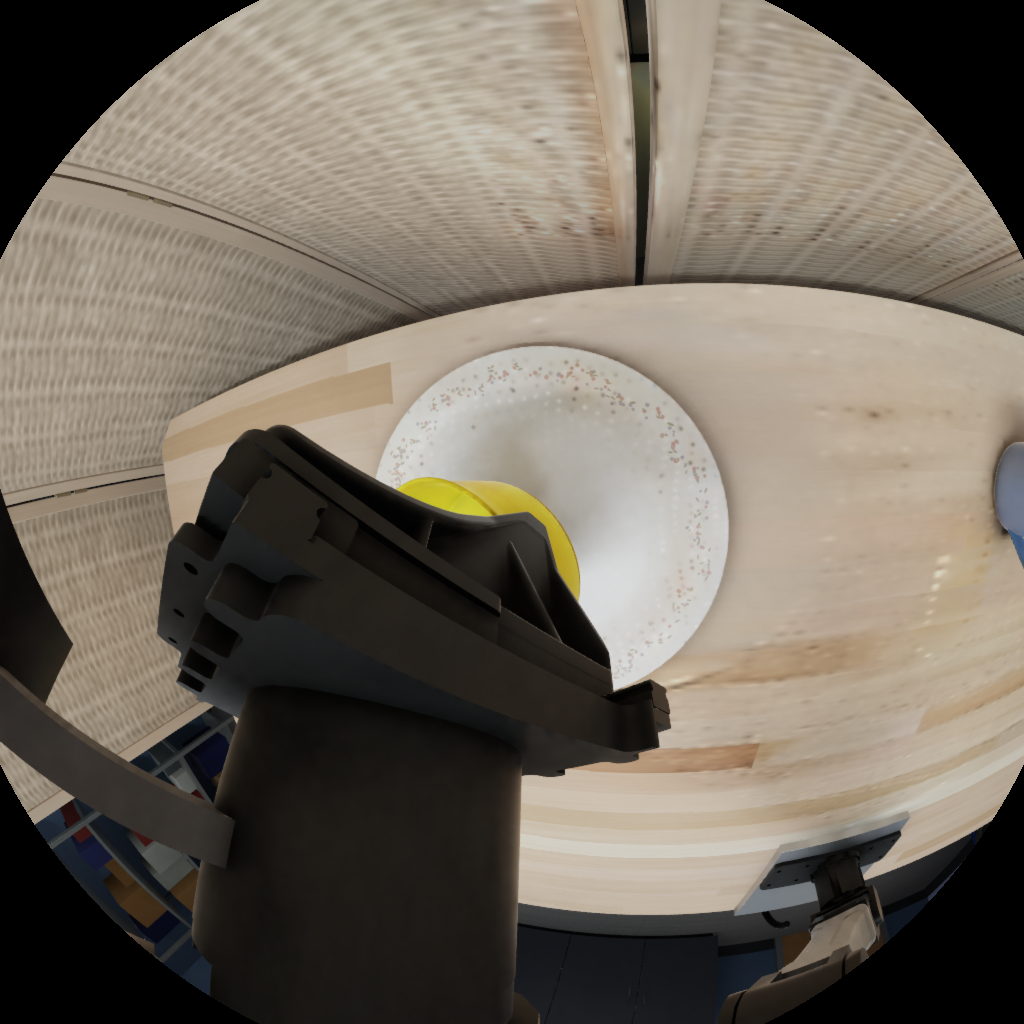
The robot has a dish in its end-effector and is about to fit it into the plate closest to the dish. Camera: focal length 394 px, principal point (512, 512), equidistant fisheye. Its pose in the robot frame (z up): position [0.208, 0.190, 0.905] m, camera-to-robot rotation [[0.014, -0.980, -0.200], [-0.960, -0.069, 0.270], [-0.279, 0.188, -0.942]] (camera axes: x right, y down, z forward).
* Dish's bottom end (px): (506, 567)
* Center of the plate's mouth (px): (533, 546)
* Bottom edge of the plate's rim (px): (530, 694)
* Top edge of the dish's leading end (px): (501, 483)
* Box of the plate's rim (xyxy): [380, 363, 717, 695]
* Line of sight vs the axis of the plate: 20.7°
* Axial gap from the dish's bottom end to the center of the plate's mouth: 48.1 mm
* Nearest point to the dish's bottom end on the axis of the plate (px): (512, 570)
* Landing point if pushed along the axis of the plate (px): (527, 543)

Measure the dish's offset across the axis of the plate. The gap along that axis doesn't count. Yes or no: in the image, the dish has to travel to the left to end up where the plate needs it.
No

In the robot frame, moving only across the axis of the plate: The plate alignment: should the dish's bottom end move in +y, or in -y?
-y

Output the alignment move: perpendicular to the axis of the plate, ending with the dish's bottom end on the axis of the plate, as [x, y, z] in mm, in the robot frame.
[-1.4, -4.0, 0.0]

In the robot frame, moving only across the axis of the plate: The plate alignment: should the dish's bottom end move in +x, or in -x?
-x

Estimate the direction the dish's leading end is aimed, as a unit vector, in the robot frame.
[0.08, -0.37, -0.93]

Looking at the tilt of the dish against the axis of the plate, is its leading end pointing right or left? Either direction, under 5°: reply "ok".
Right

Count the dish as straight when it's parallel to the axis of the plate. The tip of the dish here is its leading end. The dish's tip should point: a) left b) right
a

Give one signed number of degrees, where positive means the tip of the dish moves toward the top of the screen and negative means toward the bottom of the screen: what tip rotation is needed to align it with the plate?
-4.2

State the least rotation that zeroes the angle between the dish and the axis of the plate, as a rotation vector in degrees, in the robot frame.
[22, 5, 0]
